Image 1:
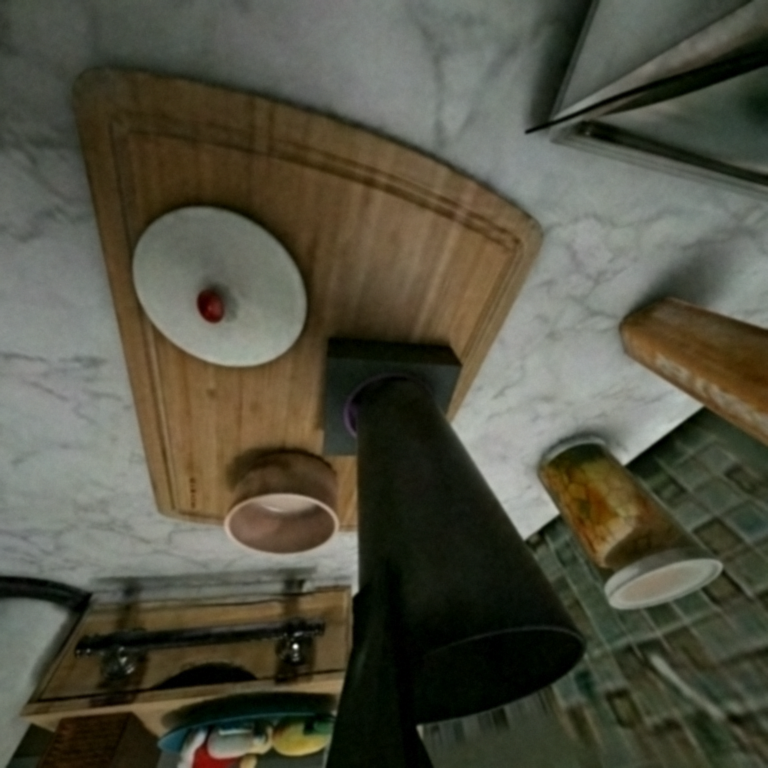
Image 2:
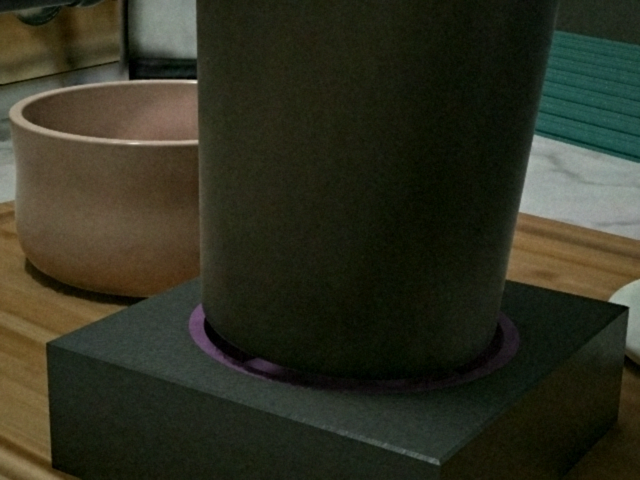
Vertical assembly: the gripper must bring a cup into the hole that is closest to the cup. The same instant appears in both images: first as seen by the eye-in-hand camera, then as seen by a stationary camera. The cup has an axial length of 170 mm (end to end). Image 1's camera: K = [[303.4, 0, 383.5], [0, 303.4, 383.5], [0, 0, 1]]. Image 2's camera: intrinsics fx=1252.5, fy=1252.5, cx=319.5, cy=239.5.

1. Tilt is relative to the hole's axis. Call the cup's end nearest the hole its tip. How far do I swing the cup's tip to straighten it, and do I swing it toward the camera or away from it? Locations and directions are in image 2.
3°, toward the camera
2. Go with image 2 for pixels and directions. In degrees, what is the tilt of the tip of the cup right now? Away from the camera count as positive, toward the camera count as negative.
+3°
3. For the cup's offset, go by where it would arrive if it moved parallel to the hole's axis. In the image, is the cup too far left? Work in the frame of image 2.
Yes
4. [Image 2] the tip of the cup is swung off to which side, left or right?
left
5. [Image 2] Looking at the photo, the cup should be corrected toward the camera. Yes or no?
No
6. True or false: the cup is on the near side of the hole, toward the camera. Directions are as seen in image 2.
True
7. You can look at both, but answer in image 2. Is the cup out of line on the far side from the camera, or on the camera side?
On the camera side, 4.8 mm.
